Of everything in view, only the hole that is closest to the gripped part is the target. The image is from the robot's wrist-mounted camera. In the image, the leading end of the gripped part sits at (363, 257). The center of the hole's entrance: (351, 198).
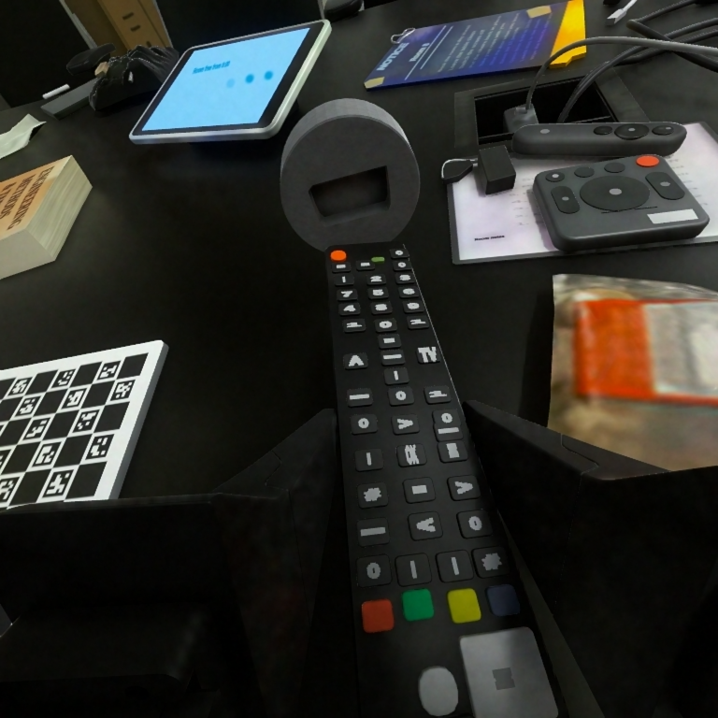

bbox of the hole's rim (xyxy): [308, 165, 390, 225]
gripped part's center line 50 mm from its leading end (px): (378, 334)
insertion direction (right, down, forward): [-0.12, -0.82, 0.56]
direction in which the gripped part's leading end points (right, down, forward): [-0.12, -0.82, 0.56]
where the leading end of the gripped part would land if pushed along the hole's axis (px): (356, 218)
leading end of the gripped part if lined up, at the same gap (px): (358, 237)
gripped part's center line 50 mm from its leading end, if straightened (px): (378, 334)
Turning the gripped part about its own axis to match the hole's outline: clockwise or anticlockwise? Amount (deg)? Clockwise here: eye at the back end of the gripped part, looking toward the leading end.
anticlockwise, 12°
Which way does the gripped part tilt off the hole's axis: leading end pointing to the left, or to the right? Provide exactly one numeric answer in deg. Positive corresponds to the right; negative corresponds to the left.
0
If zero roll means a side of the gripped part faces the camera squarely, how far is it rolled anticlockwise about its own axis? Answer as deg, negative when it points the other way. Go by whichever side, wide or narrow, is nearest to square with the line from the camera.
-10
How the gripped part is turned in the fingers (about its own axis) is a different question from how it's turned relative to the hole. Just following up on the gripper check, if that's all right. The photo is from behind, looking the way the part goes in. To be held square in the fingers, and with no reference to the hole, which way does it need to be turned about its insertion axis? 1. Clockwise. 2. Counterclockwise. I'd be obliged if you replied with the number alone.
2
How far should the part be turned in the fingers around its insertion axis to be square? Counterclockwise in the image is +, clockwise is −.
3°
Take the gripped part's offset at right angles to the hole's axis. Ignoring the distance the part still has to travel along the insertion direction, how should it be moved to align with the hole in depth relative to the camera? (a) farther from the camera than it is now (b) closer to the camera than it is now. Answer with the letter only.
b
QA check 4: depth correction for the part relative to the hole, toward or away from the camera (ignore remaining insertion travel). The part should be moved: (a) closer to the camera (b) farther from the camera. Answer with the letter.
a
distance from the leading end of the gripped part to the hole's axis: 11.9 mm
